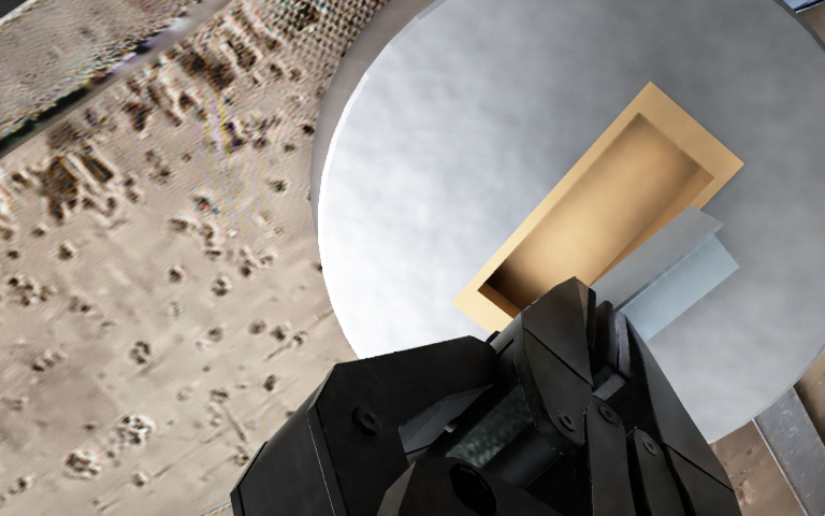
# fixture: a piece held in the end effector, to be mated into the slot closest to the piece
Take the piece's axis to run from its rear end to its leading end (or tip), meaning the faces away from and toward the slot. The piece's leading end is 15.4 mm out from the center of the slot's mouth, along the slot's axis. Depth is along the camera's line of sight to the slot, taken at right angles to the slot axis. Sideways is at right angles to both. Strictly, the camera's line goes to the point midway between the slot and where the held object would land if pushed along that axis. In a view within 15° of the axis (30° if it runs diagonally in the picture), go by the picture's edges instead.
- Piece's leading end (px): (623, 308)
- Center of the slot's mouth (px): (592, 235)
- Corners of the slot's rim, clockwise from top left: (638, 111), (714, 177), (550, 348), (476, 290)
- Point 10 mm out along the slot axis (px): (599, 250)
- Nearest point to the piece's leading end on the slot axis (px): (604, 258)
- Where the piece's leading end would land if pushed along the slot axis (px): (611, 282)
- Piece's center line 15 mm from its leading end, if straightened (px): (638, 338)
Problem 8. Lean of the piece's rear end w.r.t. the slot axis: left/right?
Right
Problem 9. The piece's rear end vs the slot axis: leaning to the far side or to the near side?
Near side
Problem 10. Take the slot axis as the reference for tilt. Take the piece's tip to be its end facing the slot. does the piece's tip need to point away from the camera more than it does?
no
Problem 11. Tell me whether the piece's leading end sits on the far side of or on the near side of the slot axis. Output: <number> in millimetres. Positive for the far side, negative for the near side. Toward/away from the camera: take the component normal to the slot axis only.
12
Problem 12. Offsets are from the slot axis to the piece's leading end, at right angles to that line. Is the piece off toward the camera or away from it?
away
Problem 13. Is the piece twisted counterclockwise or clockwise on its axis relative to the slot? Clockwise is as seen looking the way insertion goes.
Clockwise
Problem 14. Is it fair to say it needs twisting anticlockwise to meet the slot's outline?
Yes
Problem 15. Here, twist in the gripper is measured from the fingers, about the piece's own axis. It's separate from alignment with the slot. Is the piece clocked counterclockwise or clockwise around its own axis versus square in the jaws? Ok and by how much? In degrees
Clockwise, 10°
